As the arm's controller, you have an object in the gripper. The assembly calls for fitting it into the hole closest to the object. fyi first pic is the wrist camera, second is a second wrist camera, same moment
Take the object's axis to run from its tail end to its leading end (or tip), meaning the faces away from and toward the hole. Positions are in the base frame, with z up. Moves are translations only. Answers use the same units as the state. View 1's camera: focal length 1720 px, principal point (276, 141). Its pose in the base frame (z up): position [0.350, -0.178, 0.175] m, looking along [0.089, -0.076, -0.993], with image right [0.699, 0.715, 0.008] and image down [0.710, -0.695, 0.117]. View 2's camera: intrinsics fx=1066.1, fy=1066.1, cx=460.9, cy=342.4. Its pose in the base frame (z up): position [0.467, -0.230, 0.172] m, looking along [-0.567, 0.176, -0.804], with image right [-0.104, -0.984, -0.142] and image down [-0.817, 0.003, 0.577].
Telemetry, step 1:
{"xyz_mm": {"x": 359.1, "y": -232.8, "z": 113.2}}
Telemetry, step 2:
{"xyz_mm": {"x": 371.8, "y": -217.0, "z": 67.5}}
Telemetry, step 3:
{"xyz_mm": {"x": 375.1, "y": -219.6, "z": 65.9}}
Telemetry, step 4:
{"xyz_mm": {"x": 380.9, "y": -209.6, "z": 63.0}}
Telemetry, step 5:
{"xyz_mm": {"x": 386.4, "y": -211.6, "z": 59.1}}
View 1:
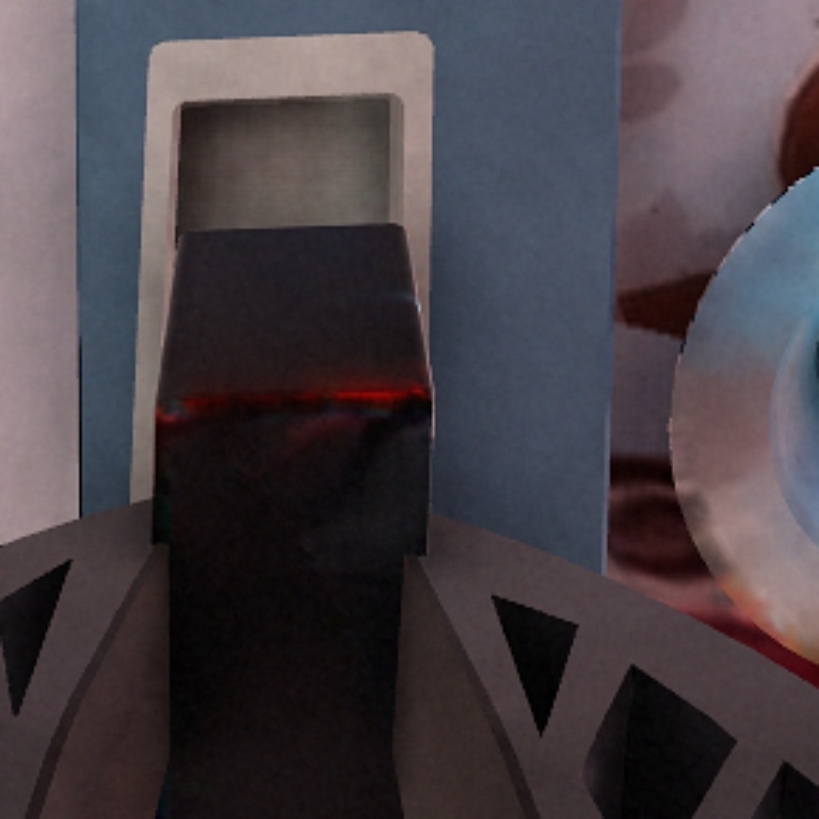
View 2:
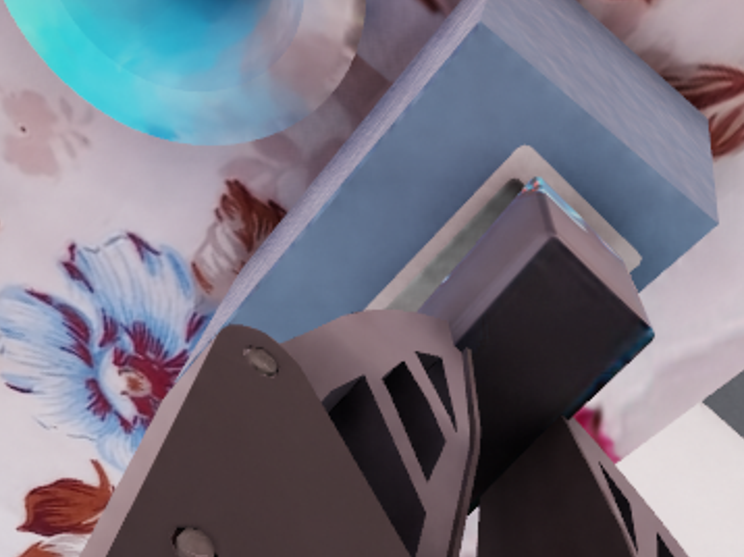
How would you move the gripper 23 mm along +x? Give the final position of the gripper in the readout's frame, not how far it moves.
{"x": 409.4, "y": -211.6, "z": 59.1}
